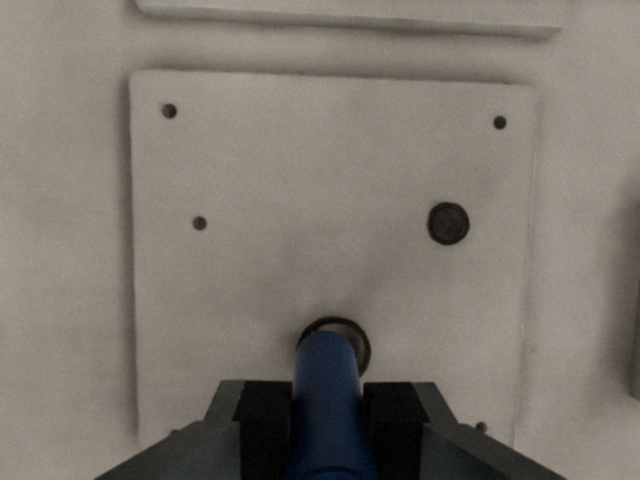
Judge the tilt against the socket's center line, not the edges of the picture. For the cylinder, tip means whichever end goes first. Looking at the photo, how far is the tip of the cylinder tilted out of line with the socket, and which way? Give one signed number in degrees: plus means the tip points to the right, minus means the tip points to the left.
5°

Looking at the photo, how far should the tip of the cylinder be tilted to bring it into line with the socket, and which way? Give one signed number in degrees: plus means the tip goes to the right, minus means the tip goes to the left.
-5°

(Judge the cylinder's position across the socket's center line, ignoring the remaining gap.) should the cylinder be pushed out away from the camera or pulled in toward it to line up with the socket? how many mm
pushed out away from the camera, 2.5 mm

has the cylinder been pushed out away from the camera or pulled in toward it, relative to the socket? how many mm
pulled in toward the camera, 2.5 mm

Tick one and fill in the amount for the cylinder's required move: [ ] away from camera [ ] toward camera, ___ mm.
Away from camera, 2.5 mm

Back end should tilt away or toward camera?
toward

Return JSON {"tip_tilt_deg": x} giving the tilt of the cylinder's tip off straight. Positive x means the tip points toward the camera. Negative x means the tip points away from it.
{"tip_tilt_deg": 6}

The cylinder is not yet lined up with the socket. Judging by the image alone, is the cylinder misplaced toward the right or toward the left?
Toward the left

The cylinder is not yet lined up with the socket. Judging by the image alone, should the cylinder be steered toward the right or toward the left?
Toward the right

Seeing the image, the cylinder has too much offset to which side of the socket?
The left
